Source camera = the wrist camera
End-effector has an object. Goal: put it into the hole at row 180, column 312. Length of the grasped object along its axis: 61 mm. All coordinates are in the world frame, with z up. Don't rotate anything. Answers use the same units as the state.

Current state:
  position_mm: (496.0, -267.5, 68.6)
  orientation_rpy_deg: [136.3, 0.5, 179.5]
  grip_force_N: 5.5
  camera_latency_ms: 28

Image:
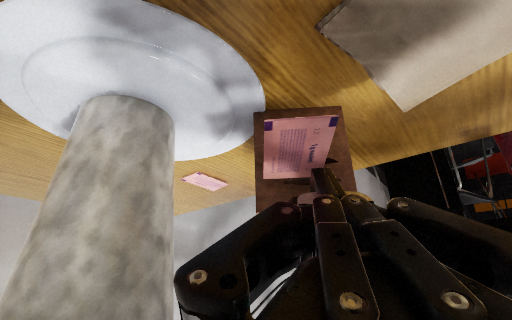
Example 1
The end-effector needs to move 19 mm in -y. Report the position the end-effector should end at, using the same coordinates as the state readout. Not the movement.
(496.0, -286.5, 68.6)
